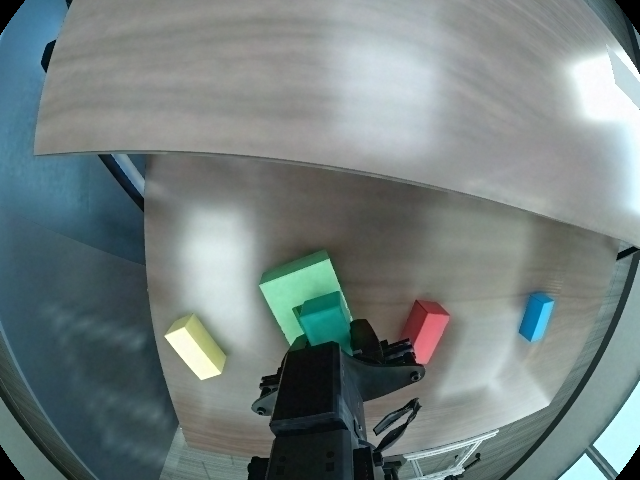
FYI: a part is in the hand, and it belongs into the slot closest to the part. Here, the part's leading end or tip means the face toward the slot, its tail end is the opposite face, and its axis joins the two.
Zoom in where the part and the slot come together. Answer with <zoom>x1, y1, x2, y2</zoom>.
<zoom>260, 230, 430, 400</zoom>
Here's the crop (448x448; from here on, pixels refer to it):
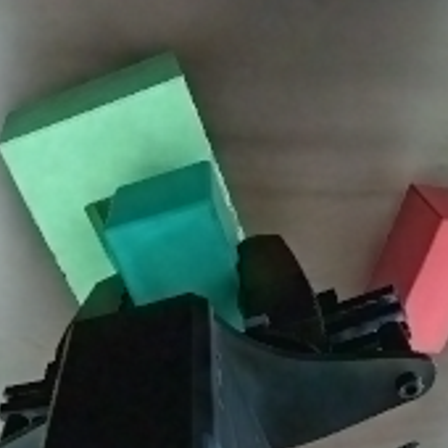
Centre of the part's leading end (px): (195, 260)
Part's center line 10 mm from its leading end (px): (195, 276)
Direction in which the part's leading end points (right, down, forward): [0.06, -0.17, 0.98]
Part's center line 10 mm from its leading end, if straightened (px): (200, 278)
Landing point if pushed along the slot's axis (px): (188, 232)
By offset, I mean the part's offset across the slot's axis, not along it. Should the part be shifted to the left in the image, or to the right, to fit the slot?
It should be shifted to the left.
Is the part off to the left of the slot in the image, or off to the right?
It's off to the right.
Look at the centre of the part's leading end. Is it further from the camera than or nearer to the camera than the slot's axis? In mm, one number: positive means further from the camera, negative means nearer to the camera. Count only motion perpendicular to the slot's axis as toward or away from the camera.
-10.9
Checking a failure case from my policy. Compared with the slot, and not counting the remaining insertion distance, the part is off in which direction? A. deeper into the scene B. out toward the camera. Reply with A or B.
B
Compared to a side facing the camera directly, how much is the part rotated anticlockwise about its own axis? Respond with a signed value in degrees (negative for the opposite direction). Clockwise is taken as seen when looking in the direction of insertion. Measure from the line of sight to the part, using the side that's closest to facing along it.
20
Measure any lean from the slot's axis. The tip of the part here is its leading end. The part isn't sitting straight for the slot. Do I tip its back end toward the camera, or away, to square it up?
Away
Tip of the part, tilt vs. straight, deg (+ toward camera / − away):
-6°
